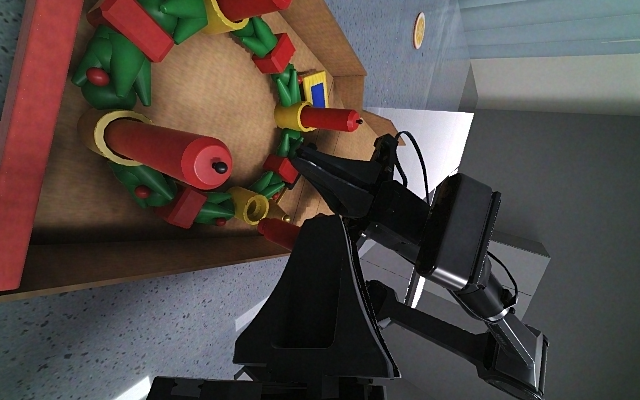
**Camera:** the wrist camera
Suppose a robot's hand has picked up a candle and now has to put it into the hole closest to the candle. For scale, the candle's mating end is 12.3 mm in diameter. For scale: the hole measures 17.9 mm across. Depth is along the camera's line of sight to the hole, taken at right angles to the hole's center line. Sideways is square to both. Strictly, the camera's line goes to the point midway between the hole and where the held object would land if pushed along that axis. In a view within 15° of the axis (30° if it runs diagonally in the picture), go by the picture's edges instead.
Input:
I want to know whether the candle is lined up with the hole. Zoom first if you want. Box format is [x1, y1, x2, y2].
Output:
[210, 160, 310, 260]
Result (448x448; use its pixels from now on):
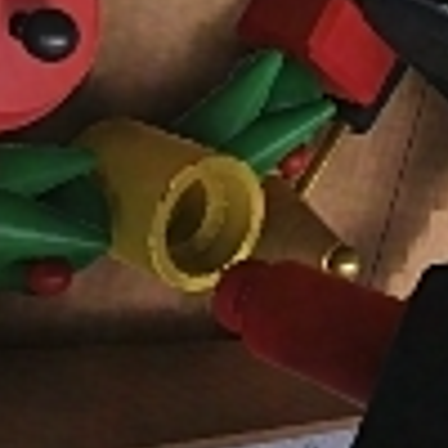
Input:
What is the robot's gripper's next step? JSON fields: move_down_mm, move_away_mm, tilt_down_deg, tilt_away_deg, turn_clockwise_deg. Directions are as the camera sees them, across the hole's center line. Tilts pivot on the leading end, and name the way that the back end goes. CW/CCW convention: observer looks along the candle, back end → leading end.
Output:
{"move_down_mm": -8.2, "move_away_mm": -0.1, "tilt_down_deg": 2, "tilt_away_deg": 6, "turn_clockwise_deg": 0}
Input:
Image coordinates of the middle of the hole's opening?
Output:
(210, 224)
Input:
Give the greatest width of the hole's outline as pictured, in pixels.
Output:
111 px
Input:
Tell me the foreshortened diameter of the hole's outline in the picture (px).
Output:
79 px
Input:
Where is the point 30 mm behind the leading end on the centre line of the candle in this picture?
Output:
(370, 347)
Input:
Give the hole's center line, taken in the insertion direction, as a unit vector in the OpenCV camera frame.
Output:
[-0.81, -0.26, 0.52]
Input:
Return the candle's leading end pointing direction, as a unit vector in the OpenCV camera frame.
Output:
[-0.77, -0.20, 0.60]
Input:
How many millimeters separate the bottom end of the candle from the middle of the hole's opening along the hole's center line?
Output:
13 mm
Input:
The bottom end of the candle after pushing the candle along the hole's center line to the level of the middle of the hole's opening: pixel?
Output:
(189, 268)
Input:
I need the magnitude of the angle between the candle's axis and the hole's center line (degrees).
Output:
6 deg
